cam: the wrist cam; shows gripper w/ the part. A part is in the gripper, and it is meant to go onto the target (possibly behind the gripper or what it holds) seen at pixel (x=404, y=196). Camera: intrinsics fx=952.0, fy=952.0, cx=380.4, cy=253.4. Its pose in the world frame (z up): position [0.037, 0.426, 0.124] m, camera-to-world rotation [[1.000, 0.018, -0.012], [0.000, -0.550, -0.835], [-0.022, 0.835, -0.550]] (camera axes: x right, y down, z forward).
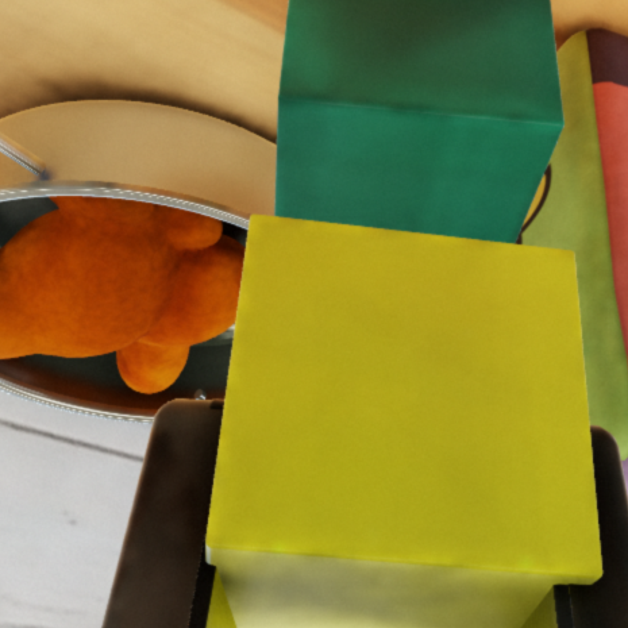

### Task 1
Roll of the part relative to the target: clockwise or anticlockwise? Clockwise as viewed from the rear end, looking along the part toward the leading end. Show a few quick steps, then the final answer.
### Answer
Across its leading end, its midline runs from (244, 297) to (529, 328)
Matched to the target, that would run from (244, 300) to (530, 326)
So it's rolled about 2° clockwise
Answer: clockwise
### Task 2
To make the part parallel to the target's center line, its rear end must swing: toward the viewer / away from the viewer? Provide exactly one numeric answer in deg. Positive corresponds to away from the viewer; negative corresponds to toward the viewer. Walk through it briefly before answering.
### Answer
If it were straight, the part would be seen about 60° from end-on
It's seen about 61° from end-on
Its rear end leans 61 - 60 = 1° away from the viewer, so its leading end points toward the viewer
Answer: -1
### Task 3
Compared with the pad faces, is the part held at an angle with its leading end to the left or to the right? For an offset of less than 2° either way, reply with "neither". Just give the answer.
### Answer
neither
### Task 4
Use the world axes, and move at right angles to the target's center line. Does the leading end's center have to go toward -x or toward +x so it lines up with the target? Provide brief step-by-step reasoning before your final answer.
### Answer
Move to the right ≈ 1.5 mm, along [1.00, 0.01, 0.00]
Move away from the viewer ≈ 3.6 mm, along [0.01, -1.00, 0.00]
x: 1.5 × 1.0 + 3.6 × 0.01 = 1.5 mm
Answer: +x
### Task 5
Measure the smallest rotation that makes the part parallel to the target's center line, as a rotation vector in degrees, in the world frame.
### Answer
[0, 1, 0]
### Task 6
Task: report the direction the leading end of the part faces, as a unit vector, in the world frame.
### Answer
[0.02, 0.01, -1.00]
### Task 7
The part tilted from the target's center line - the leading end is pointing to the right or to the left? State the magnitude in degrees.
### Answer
right, 1°
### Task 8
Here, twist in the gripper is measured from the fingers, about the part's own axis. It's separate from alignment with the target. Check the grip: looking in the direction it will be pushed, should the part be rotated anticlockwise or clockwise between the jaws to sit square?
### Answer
It should be rotated anticlockwise between the jaws.
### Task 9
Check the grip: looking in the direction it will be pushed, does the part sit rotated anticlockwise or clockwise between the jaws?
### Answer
It sits rotated clockwise between the jaws.
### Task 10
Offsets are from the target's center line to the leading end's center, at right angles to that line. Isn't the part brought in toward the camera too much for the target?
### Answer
Yes
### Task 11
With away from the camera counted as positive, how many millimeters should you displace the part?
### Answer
3.6 mm
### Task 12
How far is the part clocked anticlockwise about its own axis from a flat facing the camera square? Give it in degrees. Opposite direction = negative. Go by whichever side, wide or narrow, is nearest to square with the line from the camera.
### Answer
-8
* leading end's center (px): (389, 313)
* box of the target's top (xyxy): [271, 96, 568, 274]
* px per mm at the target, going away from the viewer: 5.3
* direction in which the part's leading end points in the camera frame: [0.04, -0.84, 0.54]
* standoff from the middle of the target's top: 17.3 mm
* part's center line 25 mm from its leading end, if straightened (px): (384, 567)
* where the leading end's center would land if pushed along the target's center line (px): (392, 176)
